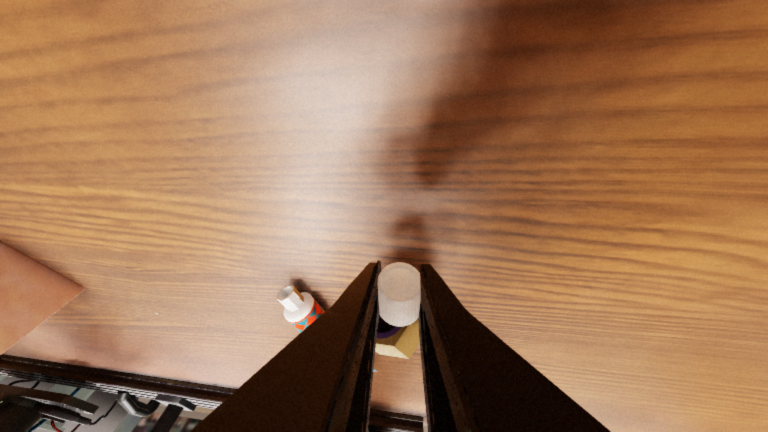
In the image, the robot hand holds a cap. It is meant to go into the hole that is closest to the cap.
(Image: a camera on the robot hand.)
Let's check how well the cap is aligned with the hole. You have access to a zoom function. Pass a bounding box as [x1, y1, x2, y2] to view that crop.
[320, 250, 480, 410]
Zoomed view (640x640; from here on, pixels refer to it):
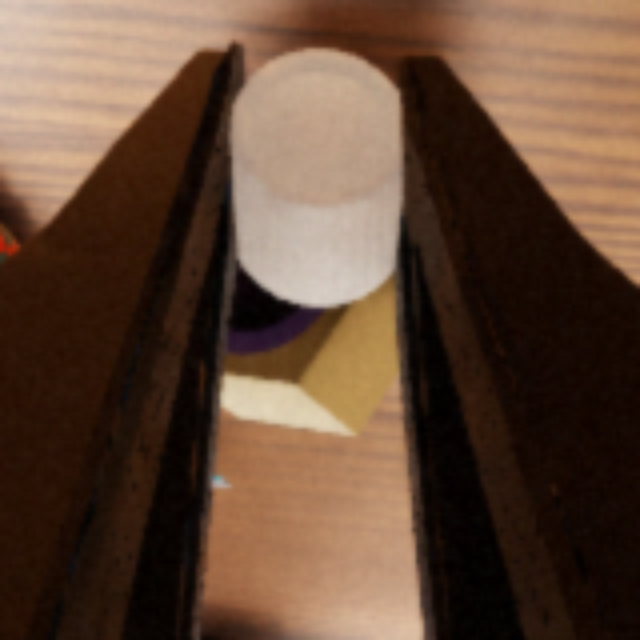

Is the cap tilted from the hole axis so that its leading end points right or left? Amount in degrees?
16° left

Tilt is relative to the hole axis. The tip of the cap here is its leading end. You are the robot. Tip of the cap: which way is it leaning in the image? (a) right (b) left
b
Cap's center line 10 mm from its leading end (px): (318, 164)
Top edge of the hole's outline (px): (250, 167)
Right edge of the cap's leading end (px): (408, 216)
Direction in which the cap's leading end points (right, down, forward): [0.03, 0.72, 0.69]
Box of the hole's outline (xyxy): [175, 166, 327, 331]
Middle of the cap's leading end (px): (317, 215)

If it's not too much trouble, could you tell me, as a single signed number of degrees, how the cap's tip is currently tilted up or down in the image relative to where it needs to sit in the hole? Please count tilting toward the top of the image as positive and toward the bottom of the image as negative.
-5°

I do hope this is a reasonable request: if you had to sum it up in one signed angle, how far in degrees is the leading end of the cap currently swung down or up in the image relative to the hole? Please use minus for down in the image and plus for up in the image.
-5°
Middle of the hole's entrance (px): (250, 244)

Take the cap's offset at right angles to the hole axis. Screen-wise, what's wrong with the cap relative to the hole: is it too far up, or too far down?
It's too far down on the screen.
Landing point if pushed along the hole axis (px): (351, 264)
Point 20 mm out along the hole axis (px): (189, 178)
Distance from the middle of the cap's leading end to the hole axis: 12 mm
